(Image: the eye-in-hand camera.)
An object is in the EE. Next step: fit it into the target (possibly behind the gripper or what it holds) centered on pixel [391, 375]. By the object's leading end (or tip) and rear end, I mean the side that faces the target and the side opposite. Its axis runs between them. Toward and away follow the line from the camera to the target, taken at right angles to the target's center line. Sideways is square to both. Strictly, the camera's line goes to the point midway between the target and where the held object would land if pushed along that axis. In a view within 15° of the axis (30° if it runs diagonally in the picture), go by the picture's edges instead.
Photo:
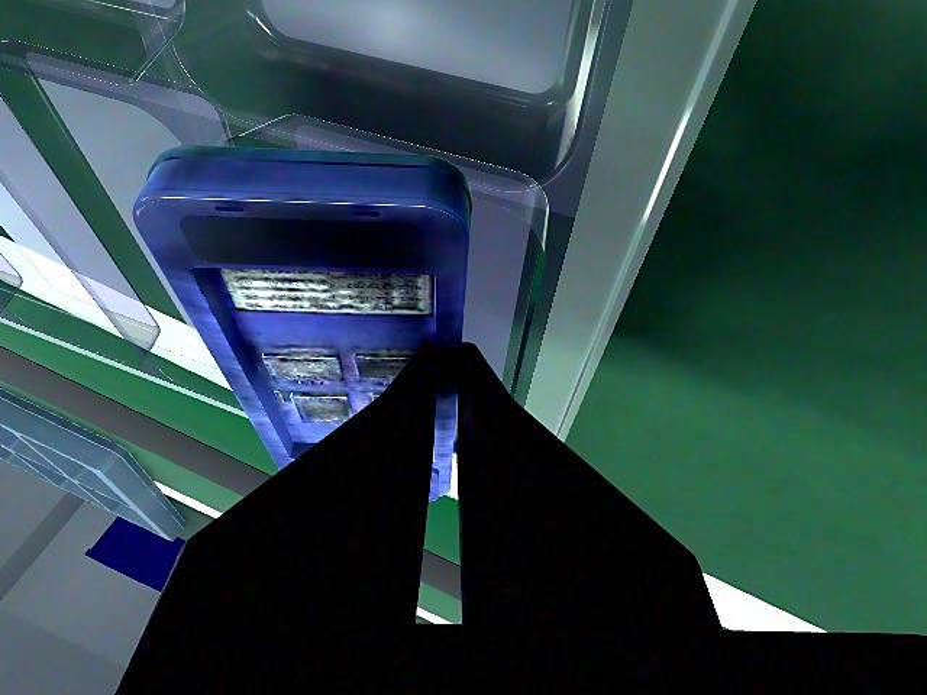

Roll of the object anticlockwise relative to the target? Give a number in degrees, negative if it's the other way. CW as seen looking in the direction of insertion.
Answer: -0.7
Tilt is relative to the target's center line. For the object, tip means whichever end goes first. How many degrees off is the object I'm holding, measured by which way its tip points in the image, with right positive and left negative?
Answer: -19.9°
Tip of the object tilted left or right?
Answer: Left
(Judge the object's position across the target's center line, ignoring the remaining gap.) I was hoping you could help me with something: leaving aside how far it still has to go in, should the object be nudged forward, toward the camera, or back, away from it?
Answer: back
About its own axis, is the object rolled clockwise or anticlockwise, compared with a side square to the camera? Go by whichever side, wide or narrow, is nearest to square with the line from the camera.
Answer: anticlockwise
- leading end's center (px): (364, 362)
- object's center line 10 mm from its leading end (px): (360, 395)
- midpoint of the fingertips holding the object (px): (448, 363)
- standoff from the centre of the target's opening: 17 mm
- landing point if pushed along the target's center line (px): (391, 317)
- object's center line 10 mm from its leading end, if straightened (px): (346, 392)
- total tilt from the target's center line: 21.2 degrees
